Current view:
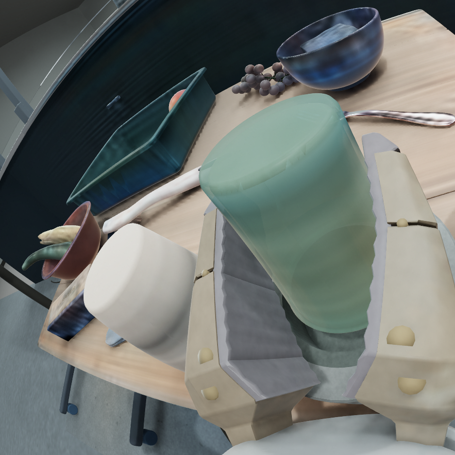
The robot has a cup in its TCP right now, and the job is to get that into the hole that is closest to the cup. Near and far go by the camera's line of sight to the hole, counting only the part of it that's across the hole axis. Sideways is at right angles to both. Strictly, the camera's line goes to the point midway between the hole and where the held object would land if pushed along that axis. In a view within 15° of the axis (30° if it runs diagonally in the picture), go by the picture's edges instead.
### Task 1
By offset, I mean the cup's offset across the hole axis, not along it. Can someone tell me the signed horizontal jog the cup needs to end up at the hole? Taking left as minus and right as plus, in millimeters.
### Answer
-6.4 mm

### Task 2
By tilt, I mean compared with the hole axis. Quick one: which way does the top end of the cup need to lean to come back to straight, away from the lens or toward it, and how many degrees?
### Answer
Toward the lens, 6.3°
